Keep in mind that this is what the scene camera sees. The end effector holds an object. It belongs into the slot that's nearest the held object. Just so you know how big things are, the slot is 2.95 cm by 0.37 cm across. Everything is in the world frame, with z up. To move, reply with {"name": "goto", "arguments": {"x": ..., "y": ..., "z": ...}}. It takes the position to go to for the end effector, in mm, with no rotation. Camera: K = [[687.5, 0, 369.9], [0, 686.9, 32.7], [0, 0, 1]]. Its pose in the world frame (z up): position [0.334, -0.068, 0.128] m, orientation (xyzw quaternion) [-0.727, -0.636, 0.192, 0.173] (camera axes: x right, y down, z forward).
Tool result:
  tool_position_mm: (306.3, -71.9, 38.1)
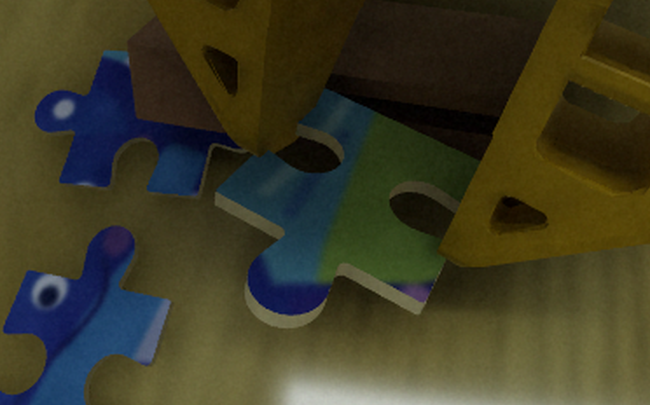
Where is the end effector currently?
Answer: (306.3, -71.9, 38.1)
